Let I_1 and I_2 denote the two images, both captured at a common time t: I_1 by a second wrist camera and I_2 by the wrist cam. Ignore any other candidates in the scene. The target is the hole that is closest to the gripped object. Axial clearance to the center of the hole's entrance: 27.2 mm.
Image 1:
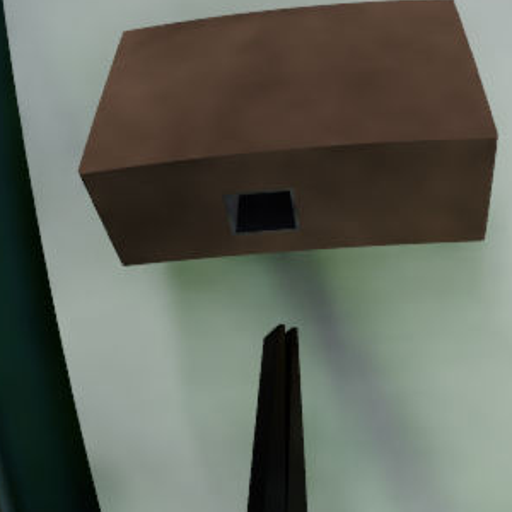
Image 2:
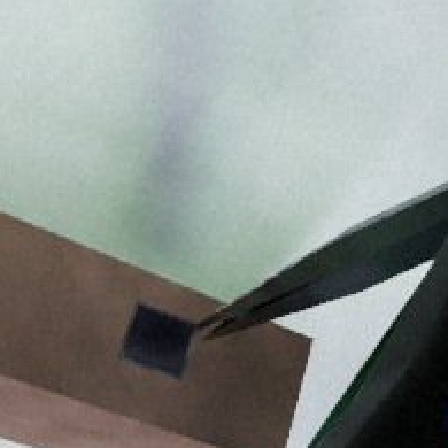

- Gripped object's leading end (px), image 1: [280, 332]
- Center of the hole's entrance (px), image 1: [261, 212]
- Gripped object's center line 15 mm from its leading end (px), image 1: [278, 432]
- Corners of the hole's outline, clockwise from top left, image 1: [225, 196], [289, 190], [296, 228], [235, 233]
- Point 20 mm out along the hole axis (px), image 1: [257, 307]
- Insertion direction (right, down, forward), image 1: [0.02, -0.87, 0.49]
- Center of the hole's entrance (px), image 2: [159, 341]
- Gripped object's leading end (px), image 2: [211, 325]
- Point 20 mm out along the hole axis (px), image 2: [217, 322]
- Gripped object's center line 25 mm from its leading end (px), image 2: [306, 281]
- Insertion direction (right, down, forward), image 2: [-0.66, 0.24, 0.71]
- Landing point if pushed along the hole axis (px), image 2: [131, 351]
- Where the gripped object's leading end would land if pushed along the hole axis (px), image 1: [283, 197]
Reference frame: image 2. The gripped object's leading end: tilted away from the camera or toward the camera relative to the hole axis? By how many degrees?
4° toward
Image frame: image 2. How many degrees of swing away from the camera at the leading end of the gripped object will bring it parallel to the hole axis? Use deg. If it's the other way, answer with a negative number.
+4
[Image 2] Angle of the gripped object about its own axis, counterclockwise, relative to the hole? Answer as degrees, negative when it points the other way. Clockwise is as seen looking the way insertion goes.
-37
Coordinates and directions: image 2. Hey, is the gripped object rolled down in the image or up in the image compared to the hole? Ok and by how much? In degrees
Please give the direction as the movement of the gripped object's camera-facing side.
37° up
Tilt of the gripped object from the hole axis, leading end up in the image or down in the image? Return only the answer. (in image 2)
Down
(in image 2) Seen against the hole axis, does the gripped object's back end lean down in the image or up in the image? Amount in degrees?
4° up
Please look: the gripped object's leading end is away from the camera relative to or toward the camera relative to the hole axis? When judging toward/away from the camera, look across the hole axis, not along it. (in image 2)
Toward
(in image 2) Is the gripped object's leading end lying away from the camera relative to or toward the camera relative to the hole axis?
Toward
